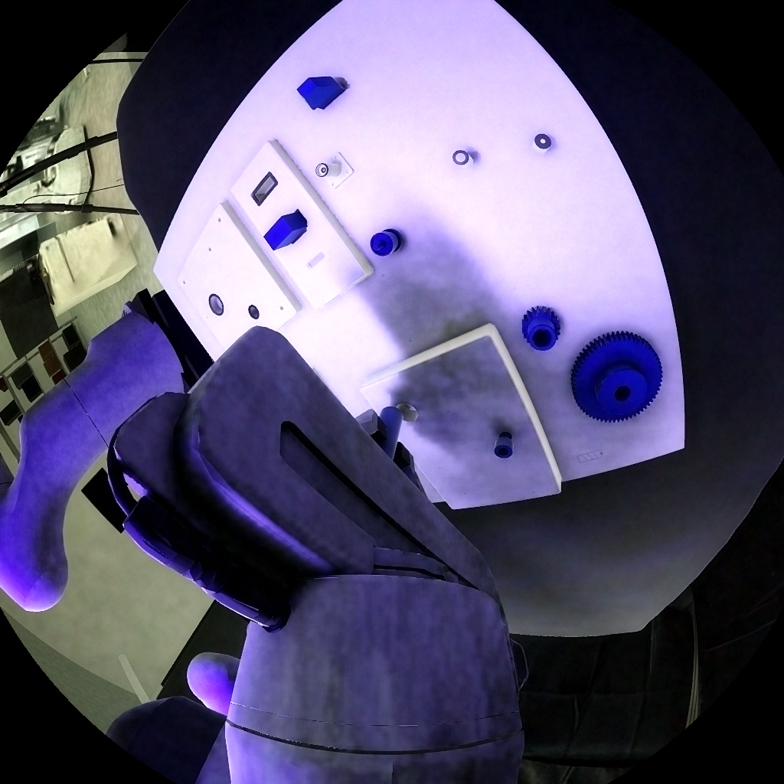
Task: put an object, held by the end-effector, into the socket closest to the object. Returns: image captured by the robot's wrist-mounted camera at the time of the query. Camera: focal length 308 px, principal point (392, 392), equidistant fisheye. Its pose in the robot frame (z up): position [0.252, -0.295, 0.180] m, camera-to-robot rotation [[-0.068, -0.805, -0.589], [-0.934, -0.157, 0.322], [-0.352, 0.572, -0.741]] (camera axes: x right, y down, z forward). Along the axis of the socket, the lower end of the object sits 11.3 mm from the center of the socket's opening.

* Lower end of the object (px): (391, 415)
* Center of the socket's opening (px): (406, 412)
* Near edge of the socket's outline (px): (410, 405)
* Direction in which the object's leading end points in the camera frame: [0.18, -0.56, 0.81]
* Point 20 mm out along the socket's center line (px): (397, 431)
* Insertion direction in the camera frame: [0.35, -0.57, 0.74]
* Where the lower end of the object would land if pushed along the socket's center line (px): (397, 405)

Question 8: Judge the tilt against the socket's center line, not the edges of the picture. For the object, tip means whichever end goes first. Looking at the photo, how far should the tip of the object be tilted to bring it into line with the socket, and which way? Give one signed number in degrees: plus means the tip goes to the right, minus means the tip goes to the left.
8°

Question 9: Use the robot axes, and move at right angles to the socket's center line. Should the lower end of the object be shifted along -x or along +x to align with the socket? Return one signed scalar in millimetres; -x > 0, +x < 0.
5.5

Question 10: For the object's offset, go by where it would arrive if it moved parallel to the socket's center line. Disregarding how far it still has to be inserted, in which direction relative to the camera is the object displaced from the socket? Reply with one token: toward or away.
toward

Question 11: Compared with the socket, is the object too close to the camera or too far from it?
Too close

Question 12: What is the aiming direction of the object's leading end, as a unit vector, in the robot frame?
[-0.04, 0.18, -0.98]

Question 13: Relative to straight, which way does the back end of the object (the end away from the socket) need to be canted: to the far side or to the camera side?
Far side

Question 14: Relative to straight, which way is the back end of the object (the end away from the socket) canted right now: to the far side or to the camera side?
Camera side

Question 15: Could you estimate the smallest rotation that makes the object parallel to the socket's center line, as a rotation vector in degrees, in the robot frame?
[-10, -2, 0]

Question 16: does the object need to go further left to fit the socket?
no

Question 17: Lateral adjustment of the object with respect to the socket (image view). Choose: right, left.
Right
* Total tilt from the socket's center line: 10°
